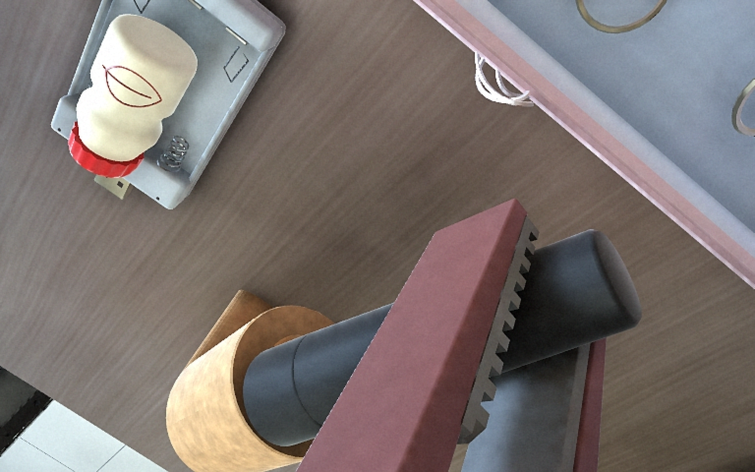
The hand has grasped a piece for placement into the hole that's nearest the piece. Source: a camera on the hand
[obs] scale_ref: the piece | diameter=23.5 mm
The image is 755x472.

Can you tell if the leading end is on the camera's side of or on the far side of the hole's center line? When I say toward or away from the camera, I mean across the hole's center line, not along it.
camera's side

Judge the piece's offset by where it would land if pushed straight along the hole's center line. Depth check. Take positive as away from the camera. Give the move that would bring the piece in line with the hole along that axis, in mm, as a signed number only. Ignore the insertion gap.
+14.4

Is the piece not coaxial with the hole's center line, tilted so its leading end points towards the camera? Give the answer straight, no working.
yes

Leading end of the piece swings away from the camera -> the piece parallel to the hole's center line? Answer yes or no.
yes

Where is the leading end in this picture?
(280, 396)

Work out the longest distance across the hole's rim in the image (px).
89 px

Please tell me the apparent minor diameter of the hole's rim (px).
74 px

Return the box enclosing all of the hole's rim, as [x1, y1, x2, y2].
[263, 335, 339, 422]

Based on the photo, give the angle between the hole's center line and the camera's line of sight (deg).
34°

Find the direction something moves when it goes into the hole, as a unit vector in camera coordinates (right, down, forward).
[-0.61, 0.43, 0.66]

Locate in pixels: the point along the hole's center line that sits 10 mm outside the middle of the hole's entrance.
(322, 367)

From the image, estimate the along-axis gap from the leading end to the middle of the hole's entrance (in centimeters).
0.91 cm

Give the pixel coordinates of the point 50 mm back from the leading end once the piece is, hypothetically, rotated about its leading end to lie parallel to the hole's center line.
(414, 335)

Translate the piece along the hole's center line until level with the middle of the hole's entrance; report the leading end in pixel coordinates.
(263, 404)
